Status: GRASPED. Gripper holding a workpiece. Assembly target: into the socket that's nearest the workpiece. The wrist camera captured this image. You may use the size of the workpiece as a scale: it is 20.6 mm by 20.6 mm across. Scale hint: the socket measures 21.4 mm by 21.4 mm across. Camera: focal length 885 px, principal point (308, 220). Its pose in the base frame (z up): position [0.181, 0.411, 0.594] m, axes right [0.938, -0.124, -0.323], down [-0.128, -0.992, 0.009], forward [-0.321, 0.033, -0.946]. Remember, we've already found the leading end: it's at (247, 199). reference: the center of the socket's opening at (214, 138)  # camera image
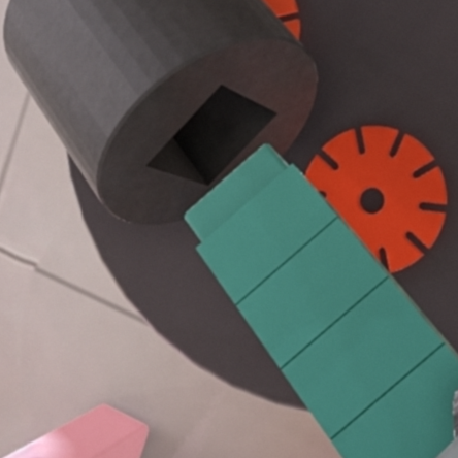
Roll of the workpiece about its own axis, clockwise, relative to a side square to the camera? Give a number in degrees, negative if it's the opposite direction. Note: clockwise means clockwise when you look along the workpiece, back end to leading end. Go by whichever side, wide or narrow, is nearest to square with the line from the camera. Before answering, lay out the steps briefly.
Across its leading end, its midline runs from (207, 234) to (288, 164)
Square to the camera, that would run from (205, 232) to (290, 166)
So it's rolled about 6° anticlockwise
So: -6
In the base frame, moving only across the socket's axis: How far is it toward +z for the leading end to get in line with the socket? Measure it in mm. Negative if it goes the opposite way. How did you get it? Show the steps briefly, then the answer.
Move to the right ≈ 1.9 mm, along [0.81, 0.50, -0.29]
Move away from the viewer ≈ 11.5 mm, along [-0.13, -0.34, -0.93]
z: 1.9 × -0.29 + 11.5 × -0.93 = -11.2 mm
So: -11.2
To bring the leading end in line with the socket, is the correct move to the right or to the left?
right
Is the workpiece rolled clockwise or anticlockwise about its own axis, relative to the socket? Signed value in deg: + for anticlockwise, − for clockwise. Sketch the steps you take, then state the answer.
Across its leading end, its midline runs from (207, 234) to (288, 164)
Matched to the socket, that would run from (213, 237) to (282, 160)
So it's rolled about 12° clockwise
So: -12
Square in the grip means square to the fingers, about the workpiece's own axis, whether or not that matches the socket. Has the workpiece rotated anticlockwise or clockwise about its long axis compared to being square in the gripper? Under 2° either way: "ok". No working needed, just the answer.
clockwise
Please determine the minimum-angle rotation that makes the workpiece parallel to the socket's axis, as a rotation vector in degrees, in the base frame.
[6, 3, -3]
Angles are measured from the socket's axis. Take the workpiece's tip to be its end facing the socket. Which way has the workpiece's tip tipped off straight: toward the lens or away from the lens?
Away from the lens, by 7°.
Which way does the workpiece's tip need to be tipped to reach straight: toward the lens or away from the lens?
Toward the lens, by 7°.
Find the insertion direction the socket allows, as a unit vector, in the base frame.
[-0.57, 0.80, -0.21]
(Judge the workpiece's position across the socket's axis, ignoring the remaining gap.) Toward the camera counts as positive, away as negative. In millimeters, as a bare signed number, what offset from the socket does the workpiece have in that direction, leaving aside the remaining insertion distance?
11.5
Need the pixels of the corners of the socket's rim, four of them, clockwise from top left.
(221, 84), (278, 113), (208, 185), (145, 166)
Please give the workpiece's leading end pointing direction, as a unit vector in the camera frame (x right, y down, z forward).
[-0.54, -0.66, 0.52]
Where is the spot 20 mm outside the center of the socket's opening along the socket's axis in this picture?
(270, 212)
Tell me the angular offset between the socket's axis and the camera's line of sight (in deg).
58°
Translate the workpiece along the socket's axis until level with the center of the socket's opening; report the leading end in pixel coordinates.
(186, 118)
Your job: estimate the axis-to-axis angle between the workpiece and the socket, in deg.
7°
